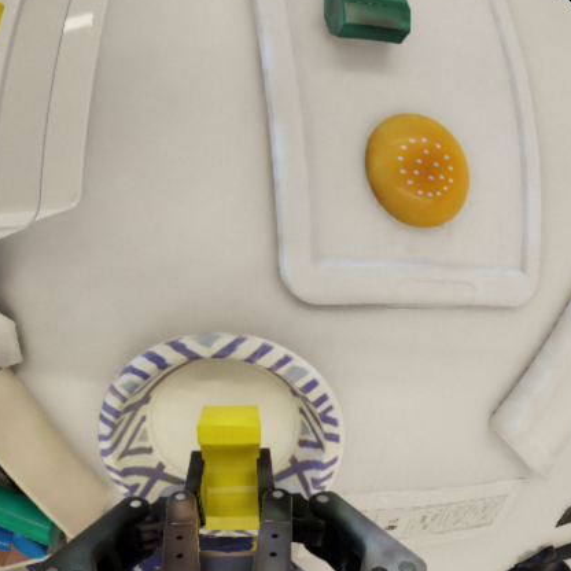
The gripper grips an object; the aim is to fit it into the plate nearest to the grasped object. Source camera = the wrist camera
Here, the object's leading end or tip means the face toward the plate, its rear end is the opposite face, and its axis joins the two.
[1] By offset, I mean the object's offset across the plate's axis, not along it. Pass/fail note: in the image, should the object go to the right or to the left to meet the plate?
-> To the left
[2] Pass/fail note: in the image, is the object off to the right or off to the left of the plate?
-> Off to the right
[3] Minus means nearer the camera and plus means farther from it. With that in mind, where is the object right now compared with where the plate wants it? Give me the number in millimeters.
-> -10.6 mm
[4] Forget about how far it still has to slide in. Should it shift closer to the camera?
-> No
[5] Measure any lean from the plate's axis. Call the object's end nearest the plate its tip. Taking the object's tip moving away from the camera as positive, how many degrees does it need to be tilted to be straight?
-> -10°
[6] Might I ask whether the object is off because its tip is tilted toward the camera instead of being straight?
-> No
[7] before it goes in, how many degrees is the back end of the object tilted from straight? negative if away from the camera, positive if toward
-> +10°
